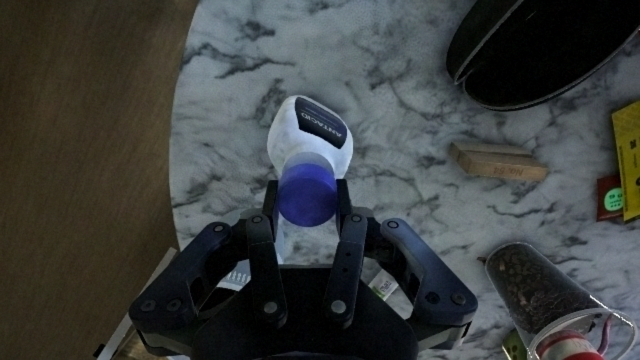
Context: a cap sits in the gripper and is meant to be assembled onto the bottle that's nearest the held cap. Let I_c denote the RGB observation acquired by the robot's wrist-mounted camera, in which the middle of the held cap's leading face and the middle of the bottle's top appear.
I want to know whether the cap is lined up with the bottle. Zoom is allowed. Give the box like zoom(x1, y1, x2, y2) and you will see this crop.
zoom(250, 130, 350, 230)
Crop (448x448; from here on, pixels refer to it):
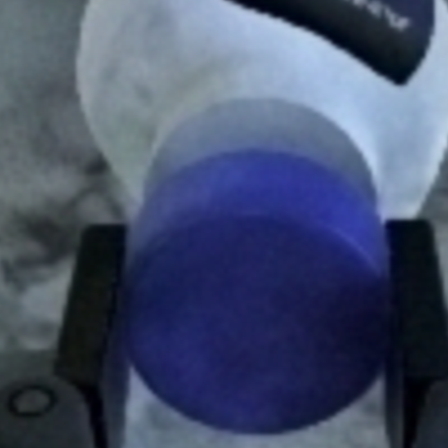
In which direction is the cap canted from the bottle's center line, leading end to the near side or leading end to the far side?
near side
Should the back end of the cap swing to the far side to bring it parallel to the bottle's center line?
no
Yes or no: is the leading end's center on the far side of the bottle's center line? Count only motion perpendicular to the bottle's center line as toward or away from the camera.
yes
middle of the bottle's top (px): (259, 209)
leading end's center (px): (259, 268)
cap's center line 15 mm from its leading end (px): (258, 328)
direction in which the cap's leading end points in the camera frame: [-0.02, -0.52, 0.85]
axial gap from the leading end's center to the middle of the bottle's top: 7 mm
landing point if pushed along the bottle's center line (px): (261, 246)
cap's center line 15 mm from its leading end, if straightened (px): (256, 319)
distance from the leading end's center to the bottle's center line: 6 mm
